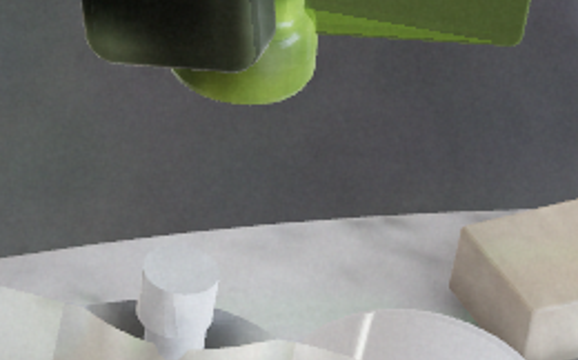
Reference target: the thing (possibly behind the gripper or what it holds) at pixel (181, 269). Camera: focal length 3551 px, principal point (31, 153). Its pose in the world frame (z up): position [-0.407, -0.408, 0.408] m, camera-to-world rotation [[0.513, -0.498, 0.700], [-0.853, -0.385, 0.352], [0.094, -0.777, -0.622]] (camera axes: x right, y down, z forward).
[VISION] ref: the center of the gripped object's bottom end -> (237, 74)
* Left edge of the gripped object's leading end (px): (166, 64)
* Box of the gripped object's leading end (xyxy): [166, 35, 307, 114]
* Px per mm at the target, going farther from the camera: 5.0
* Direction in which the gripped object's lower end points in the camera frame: [-0.09, 0.81, 0.57]
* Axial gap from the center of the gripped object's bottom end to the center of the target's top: 33.8 mm
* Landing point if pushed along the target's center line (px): (202, 285)
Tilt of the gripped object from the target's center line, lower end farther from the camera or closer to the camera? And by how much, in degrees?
Closer, 3°
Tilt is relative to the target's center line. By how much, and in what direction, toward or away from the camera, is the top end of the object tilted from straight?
3° away from the camera
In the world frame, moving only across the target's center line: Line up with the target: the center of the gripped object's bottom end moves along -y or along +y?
+y
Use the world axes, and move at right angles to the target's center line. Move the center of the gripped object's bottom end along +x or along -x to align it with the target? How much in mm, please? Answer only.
+x, 1.2 mm
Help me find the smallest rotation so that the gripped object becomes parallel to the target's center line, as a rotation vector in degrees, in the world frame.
[2, -3, 0]
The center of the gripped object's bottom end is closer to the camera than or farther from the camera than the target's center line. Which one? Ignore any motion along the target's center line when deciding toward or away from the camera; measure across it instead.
Closer
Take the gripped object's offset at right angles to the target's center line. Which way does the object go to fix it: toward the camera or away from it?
Away from the camera, 2.5 mm.
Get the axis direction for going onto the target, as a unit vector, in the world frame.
[0.00, 0.00, -1.00]
